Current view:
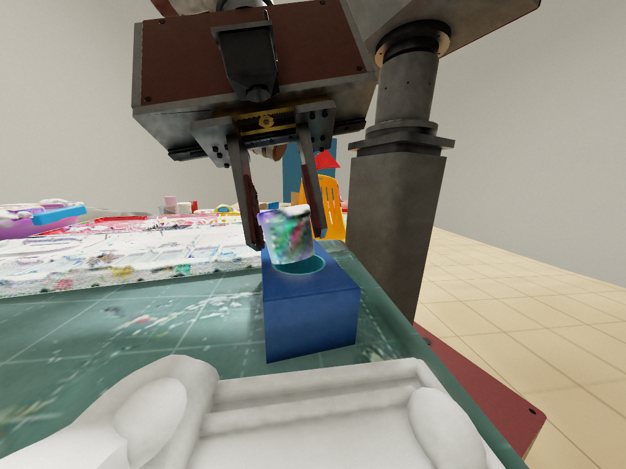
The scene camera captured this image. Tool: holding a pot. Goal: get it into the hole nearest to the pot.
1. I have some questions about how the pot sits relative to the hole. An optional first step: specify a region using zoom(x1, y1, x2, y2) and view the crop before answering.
zoom(220, 190, 320, 290)
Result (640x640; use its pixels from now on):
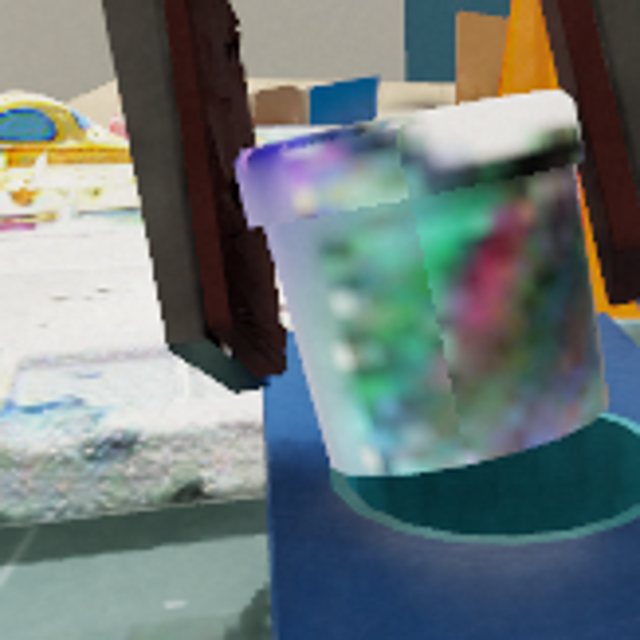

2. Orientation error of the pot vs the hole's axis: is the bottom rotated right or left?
right

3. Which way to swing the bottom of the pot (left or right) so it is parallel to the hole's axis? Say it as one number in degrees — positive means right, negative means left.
-11.6

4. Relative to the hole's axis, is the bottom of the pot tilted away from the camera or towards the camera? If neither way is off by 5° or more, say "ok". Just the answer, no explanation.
towards

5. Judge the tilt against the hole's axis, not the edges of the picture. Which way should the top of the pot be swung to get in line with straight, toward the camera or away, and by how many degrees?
Toward the camera, 10.1°

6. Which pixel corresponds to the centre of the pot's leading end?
(471, 429)

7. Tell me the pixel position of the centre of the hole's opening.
(505, 462)

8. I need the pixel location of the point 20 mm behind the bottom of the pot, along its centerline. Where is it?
(429, 232)

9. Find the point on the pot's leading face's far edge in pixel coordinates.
(477, 400)

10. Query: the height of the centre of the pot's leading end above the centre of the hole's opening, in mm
3.8

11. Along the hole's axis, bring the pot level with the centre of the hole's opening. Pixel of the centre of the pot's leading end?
(471, 464)
